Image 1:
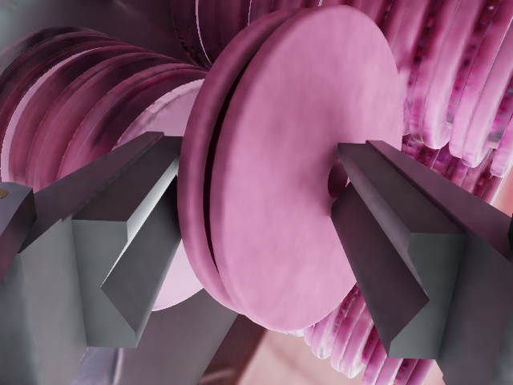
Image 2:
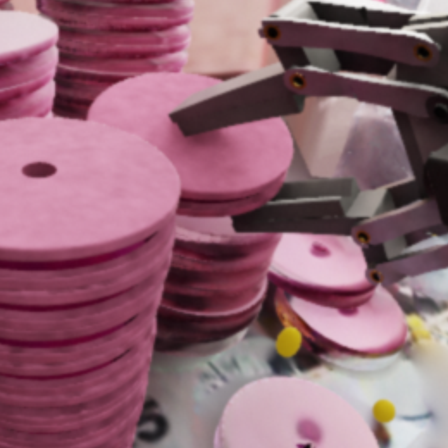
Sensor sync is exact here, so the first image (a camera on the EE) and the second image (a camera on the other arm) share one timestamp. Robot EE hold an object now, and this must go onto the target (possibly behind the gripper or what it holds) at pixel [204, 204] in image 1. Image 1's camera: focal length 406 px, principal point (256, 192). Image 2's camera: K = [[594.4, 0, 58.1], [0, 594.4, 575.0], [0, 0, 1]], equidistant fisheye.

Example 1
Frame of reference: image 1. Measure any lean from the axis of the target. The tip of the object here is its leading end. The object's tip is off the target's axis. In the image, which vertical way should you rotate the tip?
Up
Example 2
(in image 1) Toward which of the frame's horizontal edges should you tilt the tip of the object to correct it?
Toward the top edge
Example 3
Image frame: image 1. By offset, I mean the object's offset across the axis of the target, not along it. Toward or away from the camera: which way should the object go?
Away from the camera
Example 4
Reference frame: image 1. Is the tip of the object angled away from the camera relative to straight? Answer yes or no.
yes
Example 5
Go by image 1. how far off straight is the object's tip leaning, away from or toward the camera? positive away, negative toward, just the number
+10°
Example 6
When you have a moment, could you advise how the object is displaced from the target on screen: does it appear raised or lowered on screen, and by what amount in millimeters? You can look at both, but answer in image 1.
Raised, 23.3 mm
